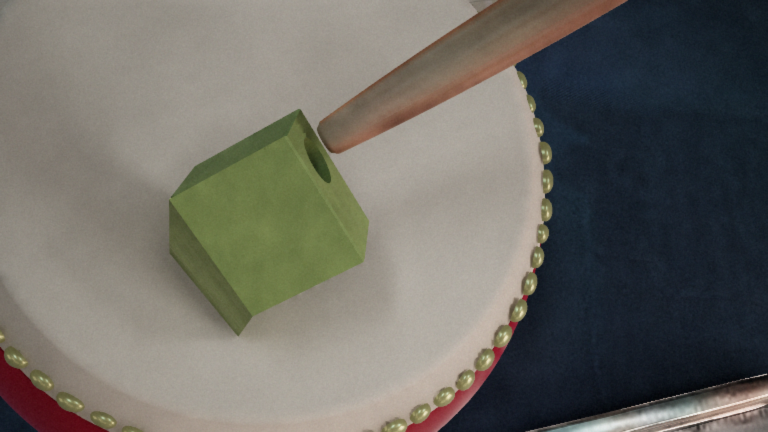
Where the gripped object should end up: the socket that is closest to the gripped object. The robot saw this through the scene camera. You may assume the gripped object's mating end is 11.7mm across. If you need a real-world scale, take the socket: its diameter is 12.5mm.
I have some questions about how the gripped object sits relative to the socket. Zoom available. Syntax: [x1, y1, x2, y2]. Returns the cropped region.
[230, 10, 470, 250]
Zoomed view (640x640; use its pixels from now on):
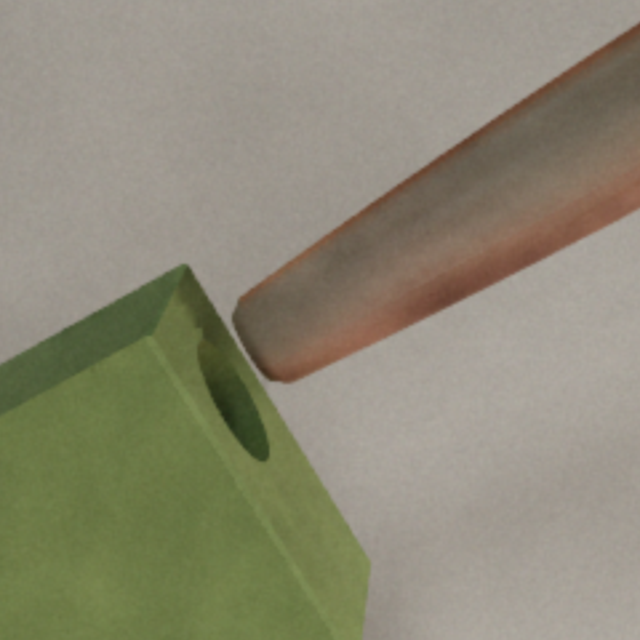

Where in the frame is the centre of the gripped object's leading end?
(252, 348)

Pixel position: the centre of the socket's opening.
(233, 400)

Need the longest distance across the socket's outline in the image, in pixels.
137

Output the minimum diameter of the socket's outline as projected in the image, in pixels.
35

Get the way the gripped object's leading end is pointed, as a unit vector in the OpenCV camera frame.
[-0.86, 0.49, 0.16]

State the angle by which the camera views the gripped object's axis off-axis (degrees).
80

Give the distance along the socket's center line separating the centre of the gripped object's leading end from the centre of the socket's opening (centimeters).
0.31

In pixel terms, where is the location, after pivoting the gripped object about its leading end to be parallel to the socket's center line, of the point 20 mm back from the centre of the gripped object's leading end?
(441, 246)

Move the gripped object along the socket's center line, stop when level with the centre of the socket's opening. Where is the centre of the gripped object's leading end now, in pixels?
(224, 363)

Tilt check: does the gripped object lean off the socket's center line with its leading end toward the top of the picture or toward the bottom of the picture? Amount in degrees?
2° down

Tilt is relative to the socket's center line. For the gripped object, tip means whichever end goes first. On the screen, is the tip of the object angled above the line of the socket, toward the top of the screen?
No

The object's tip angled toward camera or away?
toward

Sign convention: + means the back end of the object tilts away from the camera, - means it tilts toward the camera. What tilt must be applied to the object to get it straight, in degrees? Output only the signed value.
-4

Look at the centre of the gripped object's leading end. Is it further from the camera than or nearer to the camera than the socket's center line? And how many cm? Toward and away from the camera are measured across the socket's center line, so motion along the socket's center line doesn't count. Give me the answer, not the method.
0.33 cm further

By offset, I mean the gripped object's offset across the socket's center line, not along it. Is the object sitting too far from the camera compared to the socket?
Yes

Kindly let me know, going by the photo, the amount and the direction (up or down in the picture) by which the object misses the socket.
Up, 3.5 mm
